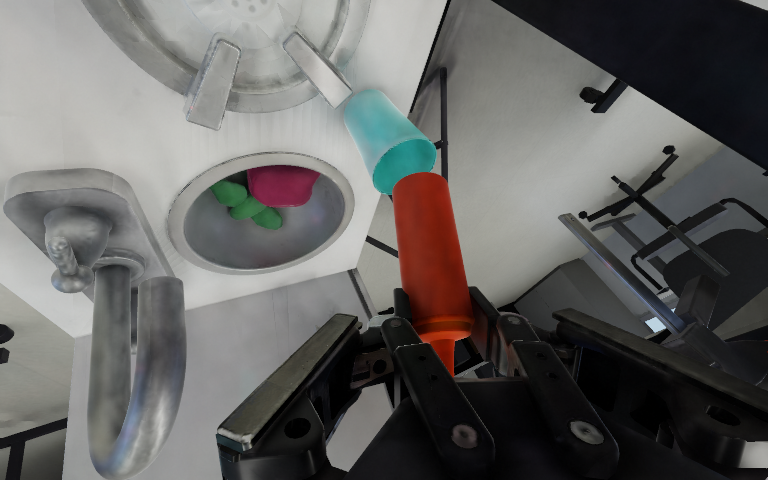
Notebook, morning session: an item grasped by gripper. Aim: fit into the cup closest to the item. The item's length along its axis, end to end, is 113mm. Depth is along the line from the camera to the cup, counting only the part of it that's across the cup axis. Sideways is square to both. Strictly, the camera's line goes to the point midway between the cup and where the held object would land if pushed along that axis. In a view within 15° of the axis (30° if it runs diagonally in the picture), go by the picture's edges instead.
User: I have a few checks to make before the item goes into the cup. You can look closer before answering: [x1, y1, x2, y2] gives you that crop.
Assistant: [280, 40, 640, 400]
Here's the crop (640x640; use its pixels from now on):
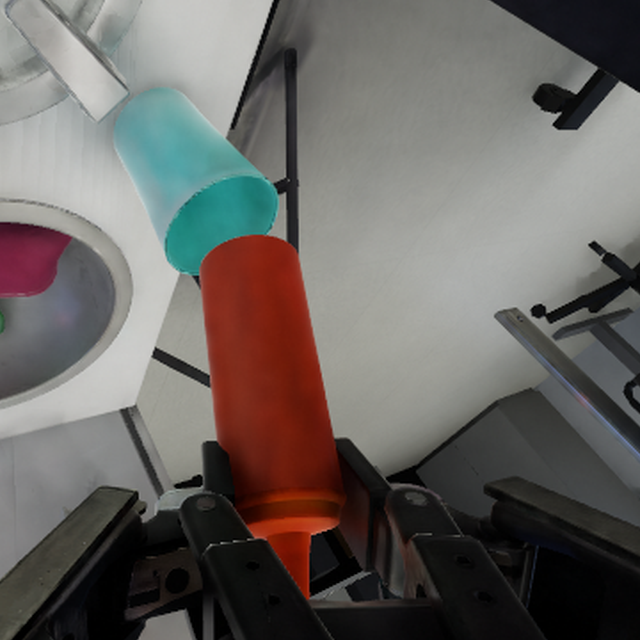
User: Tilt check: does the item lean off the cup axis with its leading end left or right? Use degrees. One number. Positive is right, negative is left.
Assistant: 20.6
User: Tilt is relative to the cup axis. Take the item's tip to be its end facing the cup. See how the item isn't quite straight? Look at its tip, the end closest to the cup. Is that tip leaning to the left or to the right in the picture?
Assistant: Right
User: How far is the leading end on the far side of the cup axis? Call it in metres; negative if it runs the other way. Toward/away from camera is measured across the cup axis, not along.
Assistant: -0.0008
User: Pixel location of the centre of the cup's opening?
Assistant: x=222, y=228
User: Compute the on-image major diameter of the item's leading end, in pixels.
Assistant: 101 px
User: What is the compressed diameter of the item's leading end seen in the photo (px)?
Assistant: 60 px
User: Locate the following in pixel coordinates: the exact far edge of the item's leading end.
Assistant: x=263, y=291
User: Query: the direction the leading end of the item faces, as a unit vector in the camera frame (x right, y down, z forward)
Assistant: [-0.06, -0.87, 0.48]
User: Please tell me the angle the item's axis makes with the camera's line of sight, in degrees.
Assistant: 52.7 degrees
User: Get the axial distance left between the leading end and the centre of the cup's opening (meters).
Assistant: 0.0211 m
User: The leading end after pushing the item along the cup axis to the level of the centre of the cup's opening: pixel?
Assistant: x=222, y=227
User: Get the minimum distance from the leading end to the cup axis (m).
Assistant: 0.0008 m
